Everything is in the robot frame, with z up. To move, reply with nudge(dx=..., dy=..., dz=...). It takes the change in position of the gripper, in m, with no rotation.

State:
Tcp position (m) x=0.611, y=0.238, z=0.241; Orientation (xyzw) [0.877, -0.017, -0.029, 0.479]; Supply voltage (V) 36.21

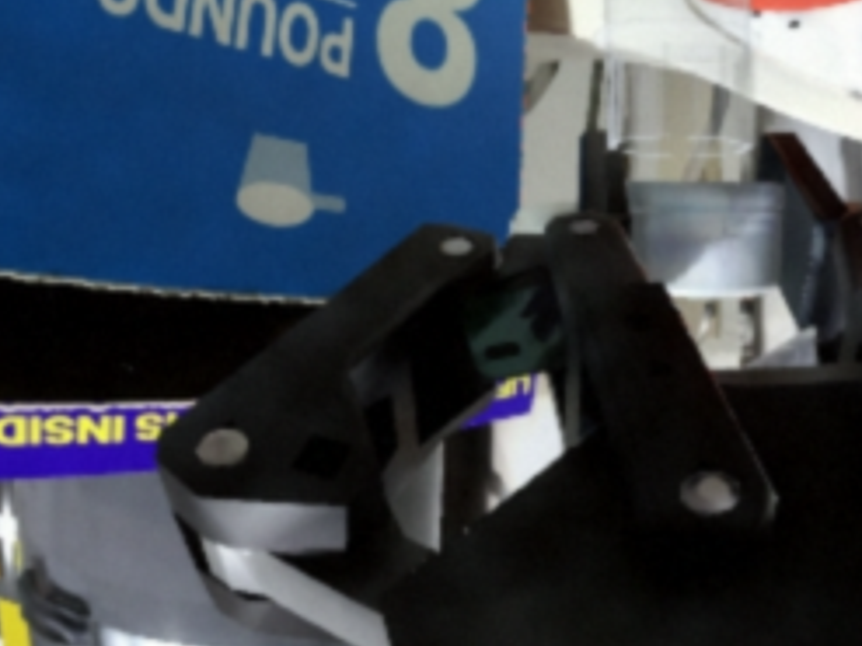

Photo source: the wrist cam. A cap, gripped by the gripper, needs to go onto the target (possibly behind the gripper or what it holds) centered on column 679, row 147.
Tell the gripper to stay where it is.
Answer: nudge(dx=0.000, dy=0.000, dz=0.000)

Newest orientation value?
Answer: [0.877, -0.017, -0.029, 0.479]
